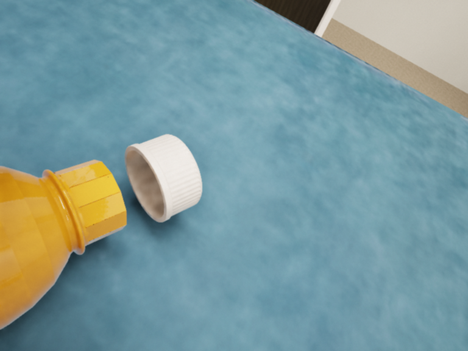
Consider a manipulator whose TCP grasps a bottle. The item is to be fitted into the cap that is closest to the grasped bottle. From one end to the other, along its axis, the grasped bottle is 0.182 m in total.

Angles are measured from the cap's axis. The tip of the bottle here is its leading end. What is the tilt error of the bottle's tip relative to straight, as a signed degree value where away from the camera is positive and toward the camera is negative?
+4°
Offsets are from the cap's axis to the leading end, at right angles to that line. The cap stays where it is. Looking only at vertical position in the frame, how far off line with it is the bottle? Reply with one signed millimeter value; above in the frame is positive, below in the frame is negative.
+2.4 mm
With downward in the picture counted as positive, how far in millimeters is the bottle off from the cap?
-2.4 mm
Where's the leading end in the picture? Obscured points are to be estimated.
(108, 194)
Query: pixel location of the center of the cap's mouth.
(144, 185)
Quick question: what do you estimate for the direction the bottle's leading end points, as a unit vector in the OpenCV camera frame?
[0.74, -0.33, 0.58]
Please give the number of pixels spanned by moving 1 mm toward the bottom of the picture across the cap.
2.0
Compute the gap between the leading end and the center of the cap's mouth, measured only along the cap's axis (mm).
17.6 mm
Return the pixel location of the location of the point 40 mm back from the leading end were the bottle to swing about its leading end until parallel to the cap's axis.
(18, 232)
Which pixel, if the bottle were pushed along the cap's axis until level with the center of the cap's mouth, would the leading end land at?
(141, 180)
